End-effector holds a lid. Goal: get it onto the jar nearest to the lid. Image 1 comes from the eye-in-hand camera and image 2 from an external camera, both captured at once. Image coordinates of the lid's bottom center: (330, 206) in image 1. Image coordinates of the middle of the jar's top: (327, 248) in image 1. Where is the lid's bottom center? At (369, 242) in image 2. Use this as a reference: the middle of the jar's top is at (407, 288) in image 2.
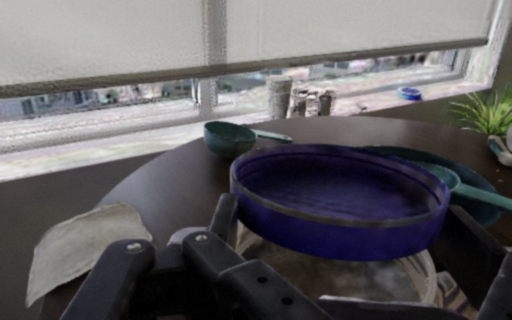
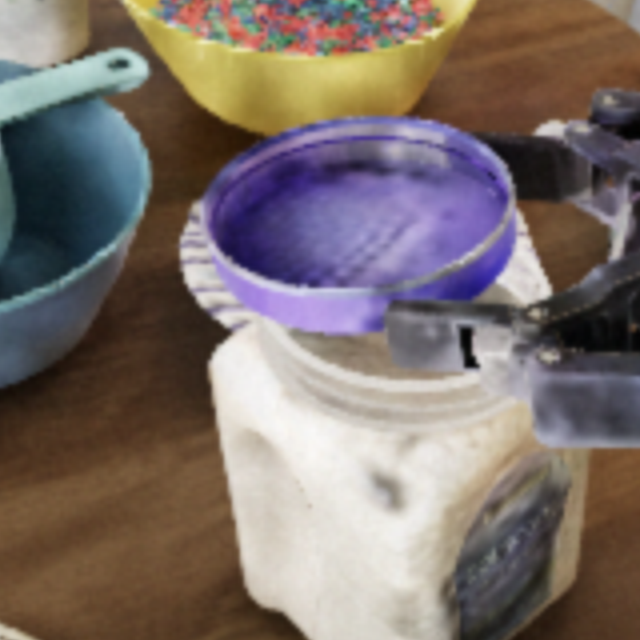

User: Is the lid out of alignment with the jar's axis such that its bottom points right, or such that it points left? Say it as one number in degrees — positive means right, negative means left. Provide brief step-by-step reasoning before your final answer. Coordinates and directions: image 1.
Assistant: Bottom at (330, 206)
10 mm back along its center line: (333, 185)
If it were straight, that would be at (333, 187)
The difference has a component of 0.5 px left
At about 2.31 px/mm, that's 0.5 / 2.31 = 0.2 mm
Its top leans asin(0.2 / 10) = 1° that way, so its bottom points right
=> 1

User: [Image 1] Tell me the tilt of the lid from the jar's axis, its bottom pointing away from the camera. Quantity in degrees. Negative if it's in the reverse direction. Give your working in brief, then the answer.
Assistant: Bottom at (330, 206)
10 mm back along its center line: (333, 185)
If it were straight, that would be at (333, 187)
The difference has a component of 1.7 px away from the camera
At about 1.13 px/mm, that's 1.7 / 1.13 = 1.5 mm
Its top leans asin(1.5 / 10) = 9° that way, so its bottom points toward the camera
=> -9

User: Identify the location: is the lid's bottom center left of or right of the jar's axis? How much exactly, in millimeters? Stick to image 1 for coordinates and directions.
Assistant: left, 1.3 mm

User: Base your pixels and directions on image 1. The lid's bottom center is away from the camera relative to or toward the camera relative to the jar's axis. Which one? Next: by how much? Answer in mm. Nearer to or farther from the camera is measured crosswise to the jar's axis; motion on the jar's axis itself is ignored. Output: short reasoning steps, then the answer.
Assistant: Image 1: bottom at (330, 206), jar at (327, 248)
Image 2: bottom at (369, 242), jar at (407, 288)
Let g be the gap along the axis, d the offset away from image 1's camera, and s the offset to the right in image 1
s ≈ -1.3 mm
In image 1 it looks 18.7 mm out along the axis: 0.78 g + 0.63 d = 18.7
In image 2 it looks -11.4 mm across the axis (right is positive): -0.92 d + 0.4 s = -11.4
Solving: g = 14.4 mm, d = 11.8 mm
=> away, 11.8 mm
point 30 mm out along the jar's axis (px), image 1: (336, 190)
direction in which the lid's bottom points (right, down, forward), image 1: [-0.05, 0.95, 0.31]
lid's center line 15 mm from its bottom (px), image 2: (360, 201)
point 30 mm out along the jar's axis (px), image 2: (406, 210)
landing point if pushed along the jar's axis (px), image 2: (370, 279)
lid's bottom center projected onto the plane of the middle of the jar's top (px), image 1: (327, 232)

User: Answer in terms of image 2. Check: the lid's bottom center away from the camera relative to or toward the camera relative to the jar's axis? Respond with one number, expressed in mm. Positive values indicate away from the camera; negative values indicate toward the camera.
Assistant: 3.7

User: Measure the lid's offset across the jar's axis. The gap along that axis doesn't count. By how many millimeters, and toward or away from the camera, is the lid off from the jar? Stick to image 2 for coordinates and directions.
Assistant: 3.7 mm away from the camera.
